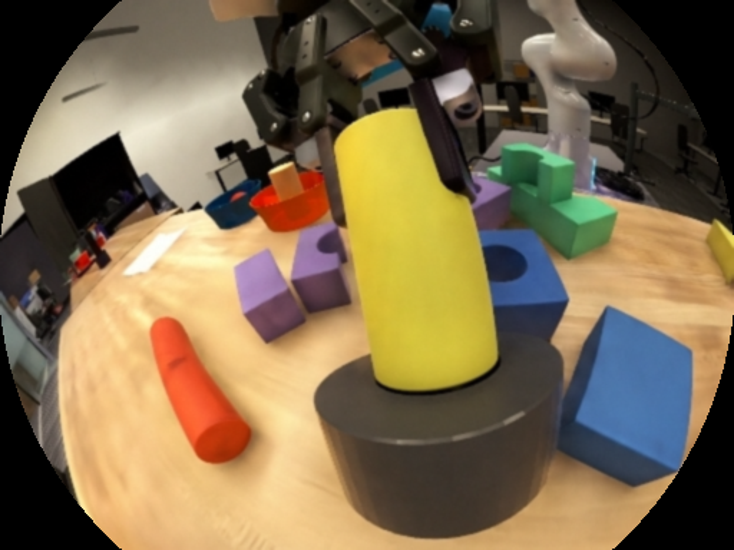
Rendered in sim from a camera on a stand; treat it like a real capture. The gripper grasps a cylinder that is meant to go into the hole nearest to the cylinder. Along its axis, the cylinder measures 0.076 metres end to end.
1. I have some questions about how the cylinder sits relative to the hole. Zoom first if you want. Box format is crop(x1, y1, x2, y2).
crop(240, 60, 630, 450)
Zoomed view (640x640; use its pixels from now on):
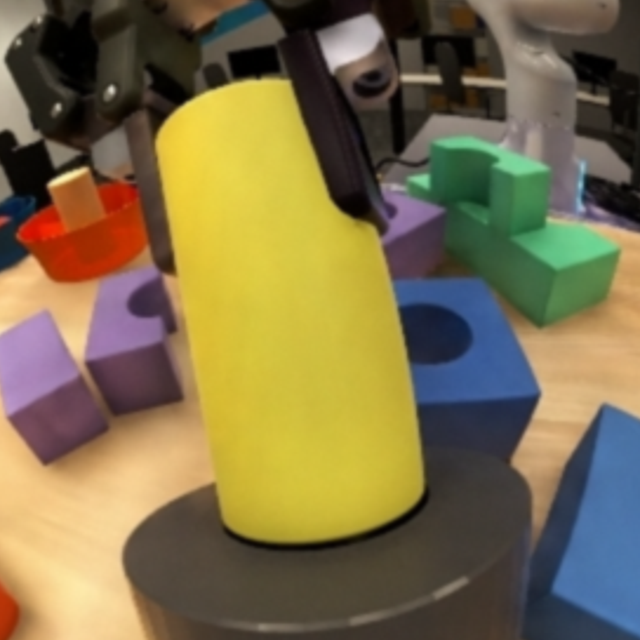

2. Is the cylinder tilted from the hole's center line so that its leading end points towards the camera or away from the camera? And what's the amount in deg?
1° towards

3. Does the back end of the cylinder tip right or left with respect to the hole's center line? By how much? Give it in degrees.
0°
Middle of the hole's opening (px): (323, 503)
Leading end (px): (322, 501)
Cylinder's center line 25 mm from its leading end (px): (300, 372)
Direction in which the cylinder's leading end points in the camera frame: [0.19, 0.98, -0.06]
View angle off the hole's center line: 69°

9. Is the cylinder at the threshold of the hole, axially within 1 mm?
Yes
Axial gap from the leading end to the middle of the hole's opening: 0 mm
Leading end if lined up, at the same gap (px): (323, 501)
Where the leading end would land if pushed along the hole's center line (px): (322, 503)
